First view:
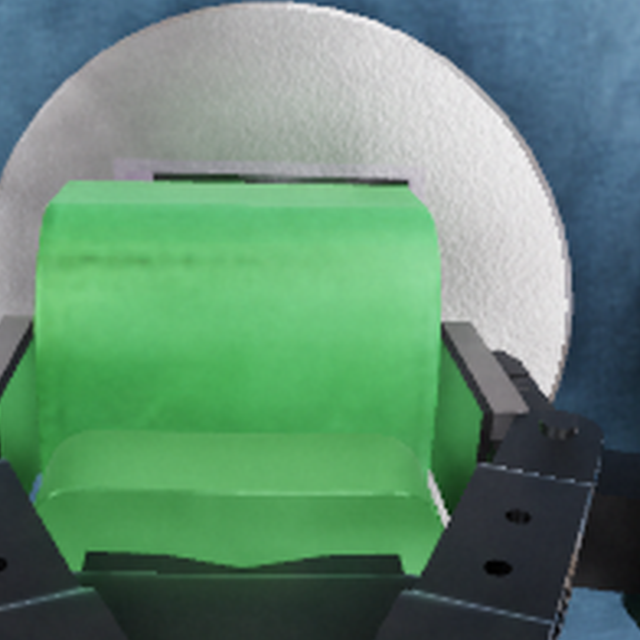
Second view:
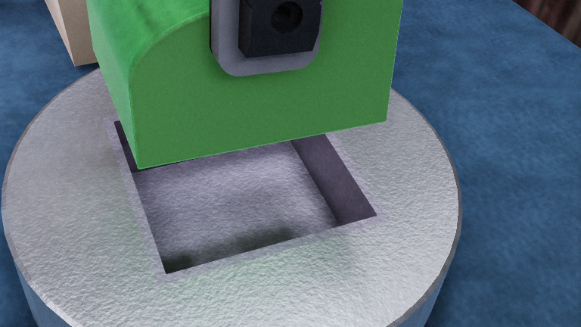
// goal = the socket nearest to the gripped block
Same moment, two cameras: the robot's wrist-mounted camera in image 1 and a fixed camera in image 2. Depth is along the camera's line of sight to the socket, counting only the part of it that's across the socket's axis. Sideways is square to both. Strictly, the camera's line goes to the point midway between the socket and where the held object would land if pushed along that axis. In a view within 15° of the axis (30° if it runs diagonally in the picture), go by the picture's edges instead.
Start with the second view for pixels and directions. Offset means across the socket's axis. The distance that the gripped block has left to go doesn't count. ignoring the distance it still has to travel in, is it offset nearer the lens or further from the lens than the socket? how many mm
nearer the lens, 2.7 mm
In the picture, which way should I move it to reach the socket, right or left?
right
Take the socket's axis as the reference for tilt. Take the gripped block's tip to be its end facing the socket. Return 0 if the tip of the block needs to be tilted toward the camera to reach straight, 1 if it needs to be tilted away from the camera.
1
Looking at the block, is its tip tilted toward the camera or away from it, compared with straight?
toward
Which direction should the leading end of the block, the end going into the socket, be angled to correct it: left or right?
left
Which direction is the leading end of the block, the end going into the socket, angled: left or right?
right
